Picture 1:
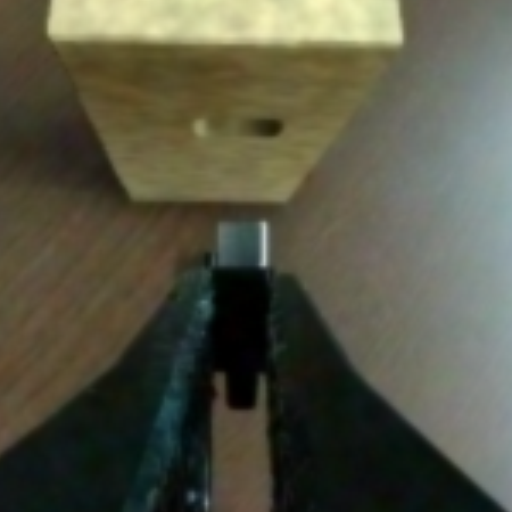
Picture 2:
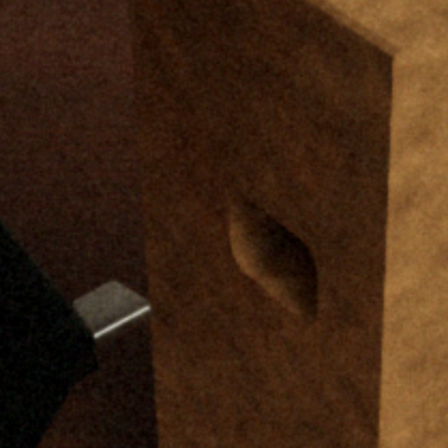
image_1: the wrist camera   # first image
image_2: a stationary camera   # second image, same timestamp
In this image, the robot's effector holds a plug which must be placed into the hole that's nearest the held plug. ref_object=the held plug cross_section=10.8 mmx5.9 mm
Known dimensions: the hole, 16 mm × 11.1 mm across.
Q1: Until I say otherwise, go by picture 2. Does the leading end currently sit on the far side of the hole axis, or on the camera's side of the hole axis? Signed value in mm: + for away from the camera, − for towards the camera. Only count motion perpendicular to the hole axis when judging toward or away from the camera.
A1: -2.7
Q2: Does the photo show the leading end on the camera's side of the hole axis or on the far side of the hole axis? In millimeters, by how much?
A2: 2.7 mm to the camera's side
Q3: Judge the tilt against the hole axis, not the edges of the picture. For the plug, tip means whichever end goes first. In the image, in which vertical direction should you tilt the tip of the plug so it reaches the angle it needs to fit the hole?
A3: Down
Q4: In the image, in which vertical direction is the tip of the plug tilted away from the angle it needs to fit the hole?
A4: Up
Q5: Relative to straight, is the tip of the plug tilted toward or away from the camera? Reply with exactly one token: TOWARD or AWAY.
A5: TOWARD
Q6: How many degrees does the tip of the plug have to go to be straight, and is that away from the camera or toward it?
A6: 4°, away from the camera
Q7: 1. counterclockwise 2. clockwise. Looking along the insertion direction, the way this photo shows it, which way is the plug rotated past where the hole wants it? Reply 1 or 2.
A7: 1
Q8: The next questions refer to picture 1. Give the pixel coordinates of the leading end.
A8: (242, 222)
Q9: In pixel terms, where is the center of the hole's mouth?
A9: (238, 128)
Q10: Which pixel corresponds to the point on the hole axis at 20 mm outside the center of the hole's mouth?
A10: (238, 239)
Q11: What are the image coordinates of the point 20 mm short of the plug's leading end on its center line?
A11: (242, 341)
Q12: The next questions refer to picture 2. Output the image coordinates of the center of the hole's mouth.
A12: (272, 257)
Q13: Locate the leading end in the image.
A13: (134, 298)
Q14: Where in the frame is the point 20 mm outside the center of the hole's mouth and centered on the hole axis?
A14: (113, 331)
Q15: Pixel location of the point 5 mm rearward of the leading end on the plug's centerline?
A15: (91, 321)
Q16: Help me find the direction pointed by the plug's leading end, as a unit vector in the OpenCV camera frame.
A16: [0.73, -0.43, 0.53]
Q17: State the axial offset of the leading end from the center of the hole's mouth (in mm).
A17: 17.6
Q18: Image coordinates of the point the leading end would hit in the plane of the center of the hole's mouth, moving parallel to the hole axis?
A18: (274, 234)
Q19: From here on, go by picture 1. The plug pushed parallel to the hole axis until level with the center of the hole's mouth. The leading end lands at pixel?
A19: (242, 122)
